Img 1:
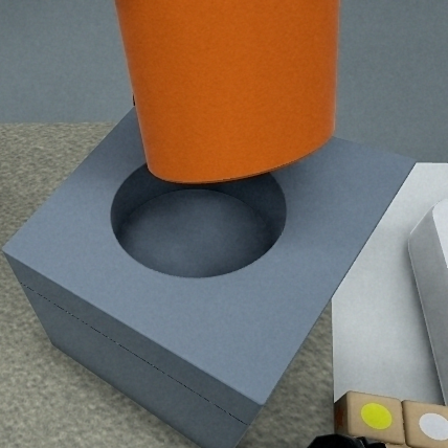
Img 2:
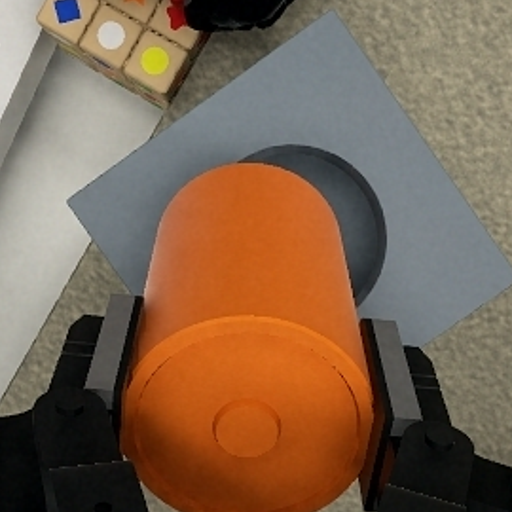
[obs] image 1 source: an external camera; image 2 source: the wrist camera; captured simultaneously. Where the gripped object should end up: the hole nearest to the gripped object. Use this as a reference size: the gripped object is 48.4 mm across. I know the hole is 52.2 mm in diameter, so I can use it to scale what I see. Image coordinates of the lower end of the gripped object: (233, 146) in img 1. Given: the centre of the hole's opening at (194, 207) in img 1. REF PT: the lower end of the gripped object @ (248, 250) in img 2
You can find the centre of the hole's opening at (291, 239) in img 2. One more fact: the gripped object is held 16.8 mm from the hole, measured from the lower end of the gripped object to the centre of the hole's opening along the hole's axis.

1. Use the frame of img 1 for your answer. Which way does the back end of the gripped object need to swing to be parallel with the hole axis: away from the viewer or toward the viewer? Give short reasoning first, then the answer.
If it were straight, the gripped object would be seen about 48° from end-on
It's seen about 70° from end-on
Its back end leans 70 - 48 = 22° away from the viewer, so its leading end points toward the viewer
=> toward
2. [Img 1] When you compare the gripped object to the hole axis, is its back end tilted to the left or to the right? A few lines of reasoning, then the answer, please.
Leading end at (233, 146)
30 mm back along its center line: (223, 28)
If it were straight, that would be at (251, 42)
The difference has a component of 30.0 px to the left
At about 4.54 px/mm, that's 30.0 / 4.54 = 6.6 mm
Its back end leans asin(6.6 / 30) = 13° that way, so its leading end points to the right
=> left
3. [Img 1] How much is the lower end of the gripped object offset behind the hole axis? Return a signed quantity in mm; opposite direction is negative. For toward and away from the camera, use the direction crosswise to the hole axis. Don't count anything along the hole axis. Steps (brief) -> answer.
Leading end at (233, 146), hole at (194, 207)
Gap along the axis ≈ 16.8 mm
Pushed straight in, it lands at (226, 187)
Its miss has a component of 21.0 px away from the viewer
Scale that way ≈ 2.4 px/mm
Offset = 21.0 / 2.4 = 8.8 mm
=> +8.8
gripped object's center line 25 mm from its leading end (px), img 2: (248, 293)
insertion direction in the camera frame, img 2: [0.03, -0.07, 1.00]
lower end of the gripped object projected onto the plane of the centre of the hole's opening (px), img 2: (248, 250)
